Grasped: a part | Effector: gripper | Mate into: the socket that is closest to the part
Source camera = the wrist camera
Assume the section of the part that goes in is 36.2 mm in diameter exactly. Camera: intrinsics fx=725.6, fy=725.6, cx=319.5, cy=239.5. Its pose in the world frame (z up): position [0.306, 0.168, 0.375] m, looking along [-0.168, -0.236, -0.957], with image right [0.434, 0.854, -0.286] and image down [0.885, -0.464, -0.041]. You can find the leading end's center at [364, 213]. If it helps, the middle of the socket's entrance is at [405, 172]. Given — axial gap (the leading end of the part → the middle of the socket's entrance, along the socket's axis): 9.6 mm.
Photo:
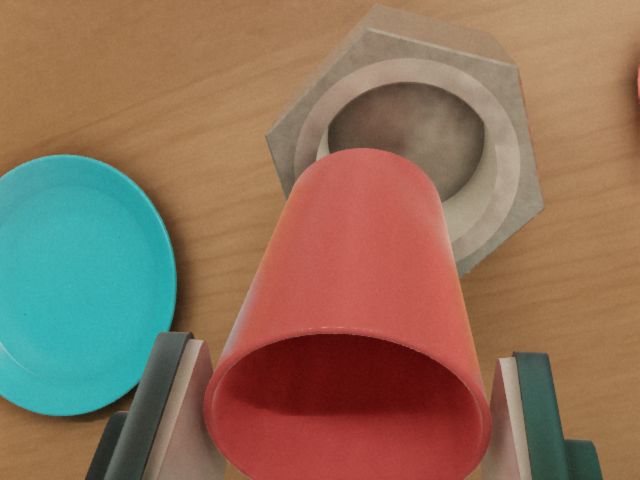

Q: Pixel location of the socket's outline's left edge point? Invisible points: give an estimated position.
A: [315, 166]
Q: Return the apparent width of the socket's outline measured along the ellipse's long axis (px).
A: 181 px
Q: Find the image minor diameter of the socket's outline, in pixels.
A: 171 px
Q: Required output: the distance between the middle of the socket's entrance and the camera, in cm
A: 15.4 cm
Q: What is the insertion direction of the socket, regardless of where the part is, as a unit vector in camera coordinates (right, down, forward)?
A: [0.11, -0.39, 0.91]
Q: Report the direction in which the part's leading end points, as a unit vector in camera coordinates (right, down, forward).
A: [0.10, -0.62, 0.78]
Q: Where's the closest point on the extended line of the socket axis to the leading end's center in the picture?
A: [405, 187]
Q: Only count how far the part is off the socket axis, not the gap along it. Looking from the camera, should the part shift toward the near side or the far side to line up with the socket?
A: Near side
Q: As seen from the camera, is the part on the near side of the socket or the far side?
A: far
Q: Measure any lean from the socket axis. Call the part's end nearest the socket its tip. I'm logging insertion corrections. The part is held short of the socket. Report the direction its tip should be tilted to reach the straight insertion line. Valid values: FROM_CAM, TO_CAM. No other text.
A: FROM_CAM
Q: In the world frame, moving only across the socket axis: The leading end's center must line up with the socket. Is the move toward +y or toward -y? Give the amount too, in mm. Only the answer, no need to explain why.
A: +y, 10 mm
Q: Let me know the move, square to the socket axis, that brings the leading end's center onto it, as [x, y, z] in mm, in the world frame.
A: [-0.6, 9.8, 1.0]
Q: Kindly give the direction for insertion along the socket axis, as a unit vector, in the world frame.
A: [-0.45, 0.06, -0.89]
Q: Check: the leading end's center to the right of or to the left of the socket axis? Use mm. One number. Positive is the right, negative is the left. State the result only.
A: -8
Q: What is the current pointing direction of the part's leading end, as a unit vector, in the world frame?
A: [-0.63, 0.19, -0.75]
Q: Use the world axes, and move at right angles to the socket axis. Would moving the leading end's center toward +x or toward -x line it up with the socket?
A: -x
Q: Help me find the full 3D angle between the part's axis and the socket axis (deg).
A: 15°
